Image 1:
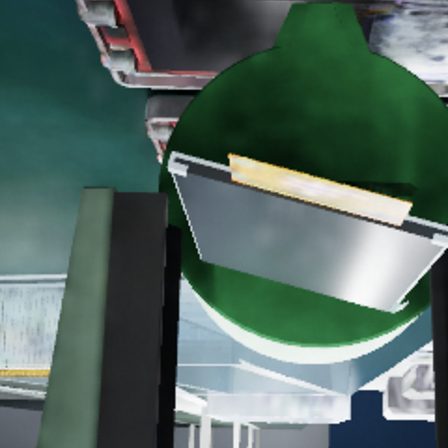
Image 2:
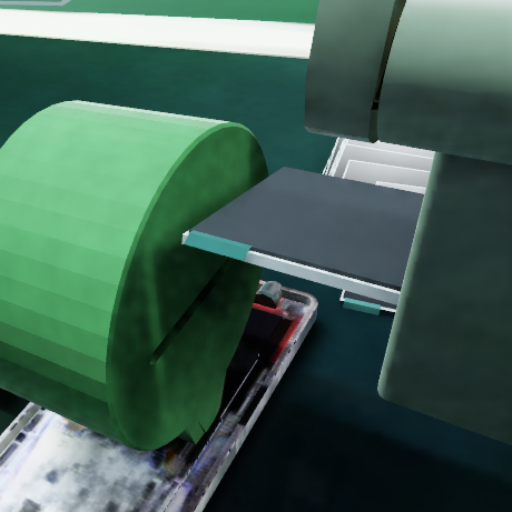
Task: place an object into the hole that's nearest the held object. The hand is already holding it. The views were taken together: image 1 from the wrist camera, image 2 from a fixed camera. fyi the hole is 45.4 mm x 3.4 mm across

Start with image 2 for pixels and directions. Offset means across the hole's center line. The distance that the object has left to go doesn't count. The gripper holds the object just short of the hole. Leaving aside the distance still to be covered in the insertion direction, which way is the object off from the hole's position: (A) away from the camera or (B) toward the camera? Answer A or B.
B
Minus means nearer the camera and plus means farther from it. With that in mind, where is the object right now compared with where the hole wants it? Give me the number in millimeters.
-13 mm
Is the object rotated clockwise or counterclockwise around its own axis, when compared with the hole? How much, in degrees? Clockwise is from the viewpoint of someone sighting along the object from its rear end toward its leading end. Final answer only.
14° clockwise
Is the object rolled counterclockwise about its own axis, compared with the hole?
No
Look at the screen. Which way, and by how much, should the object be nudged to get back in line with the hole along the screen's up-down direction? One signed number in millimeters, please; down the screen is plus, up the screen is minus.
+20 mm
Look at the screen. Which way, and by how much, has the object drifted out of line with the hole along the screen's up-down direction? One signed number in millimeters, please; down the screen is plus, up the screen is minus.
-20 mm
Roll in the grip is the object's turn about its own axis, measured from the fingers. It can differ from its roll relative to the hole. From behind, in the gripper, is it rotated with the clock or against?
with
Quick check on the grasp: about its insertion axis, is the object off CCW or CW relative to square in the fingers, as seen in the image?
CW
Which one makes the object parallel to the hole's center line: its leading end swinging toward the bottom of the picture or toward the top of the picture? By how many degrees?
1° down
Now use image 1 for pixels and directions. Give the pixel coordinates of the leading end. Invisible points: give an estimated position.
(301, 283)
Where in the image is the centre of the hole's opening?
(319, 187)
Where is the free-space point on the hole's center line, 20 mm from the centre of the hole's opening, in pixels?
(323, 158)
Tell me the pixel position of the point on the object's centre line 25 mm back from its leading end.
(305, 256)
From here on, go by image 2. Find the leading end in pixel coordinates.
(234, 201)
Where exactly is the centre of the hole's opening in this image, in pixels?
(202, 295)
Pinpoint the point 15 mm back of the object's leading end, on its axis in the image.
(310, 218)
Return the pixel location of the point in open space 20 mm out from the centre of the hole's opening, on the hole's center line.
(291, 321)
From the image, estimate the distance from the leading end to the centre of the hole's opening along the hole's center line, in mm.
6
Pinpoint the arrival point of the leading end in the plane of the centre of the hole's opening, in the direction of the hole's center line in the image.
(206, 195)
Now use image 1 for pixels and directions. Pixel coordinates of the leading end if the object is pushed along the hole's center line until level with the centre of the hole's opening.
(300, 288)
